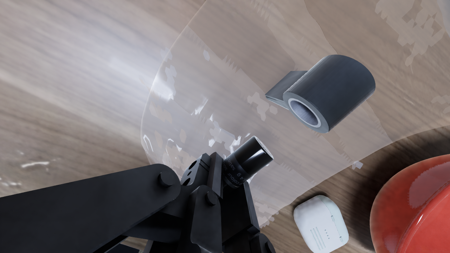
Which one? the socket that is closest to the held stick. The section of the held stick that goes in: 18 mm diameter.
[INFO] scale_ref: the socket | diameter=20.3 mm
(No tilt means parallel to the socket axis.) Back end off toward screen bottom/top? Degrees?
Toward screen top, 2.8°
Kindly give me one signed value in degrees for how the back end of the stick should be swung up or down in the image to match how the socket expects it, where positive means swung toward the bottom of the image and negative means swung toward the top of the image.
+2.8°
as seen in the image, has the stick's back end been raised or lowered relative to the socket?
it's been raised.
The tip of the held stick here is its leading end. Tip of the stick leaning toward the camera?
Yes
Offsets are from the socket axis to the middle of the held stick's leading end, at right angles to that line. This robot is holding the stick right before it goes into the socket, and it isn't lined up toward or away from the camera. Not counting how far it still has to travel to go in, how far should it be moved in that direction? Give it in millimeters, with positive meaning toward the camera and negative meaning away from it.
-4 mm
